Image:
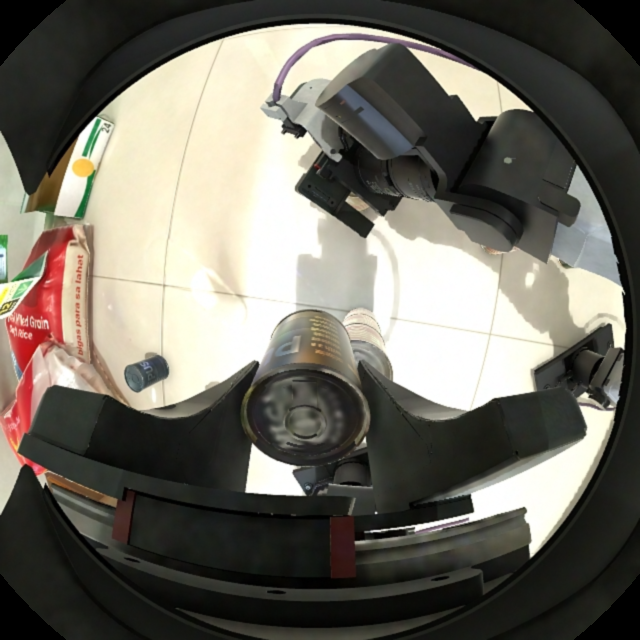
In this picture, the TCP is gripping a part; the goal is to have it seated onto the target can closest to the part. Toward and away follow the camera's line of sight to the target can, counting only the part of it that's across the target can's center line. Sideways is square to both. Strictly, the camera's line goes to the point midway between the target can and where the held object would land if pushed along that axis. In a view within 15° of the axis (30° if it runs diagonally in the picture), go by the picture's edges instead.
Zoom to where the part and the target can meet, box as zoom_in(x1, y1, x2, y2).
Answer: zoom_in(210, 230, 450, 470)
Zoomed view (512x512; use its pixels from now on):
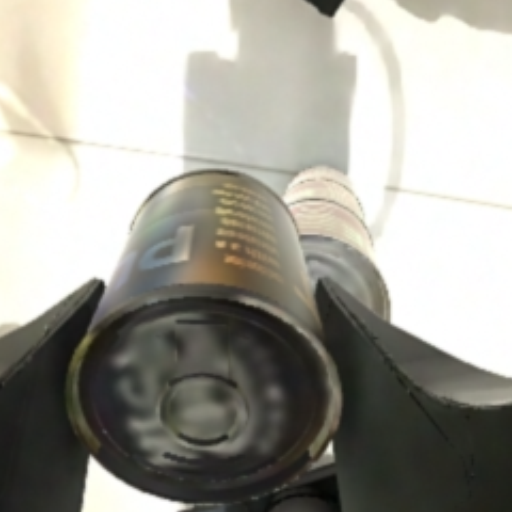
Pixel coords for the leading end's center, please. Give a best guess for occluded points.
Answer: (214, 251)
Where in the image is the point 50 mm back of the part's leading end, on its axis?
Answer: (208, 337)
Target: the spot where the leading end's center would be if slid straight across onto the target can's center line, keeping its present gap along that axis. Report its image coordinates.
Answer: (307, 323)
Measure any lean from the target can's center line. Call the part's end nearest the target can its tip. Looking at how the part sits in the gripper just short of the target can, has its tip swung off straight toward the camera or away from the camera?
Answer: Its tip has swung 6° toward the camera.
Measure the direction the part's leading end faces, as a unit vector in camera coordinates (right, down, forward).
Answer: [-0.01, -0.31, 0.95]
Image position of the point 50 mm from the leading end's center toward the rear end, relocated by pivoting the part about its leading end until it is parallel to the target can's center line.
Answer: (172, 301)
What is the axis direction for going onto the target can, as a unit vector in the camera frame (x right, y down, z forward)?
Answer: [0.16, -0.13, 0.98]
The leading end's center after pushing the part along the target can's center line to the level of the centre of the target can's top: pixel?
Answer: (219, 245)
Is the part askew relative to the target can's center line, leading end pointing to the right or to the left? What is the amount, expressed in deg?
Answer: Left, 12°
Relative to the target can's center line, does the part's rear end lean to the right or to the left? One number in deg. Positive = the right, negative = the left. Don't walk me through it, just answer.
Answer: +12
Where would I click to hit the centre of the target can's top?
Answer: (308, 315)
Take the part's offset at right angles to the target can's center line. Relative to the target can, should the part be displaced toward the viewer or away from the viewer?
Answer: Away from the viewer
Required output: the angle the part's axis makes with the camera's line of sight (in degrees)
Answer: 24°
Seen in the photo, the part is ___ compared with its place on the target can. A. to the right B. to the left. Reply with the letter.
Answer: B
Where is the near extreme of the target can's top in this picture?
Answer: (341, 239)
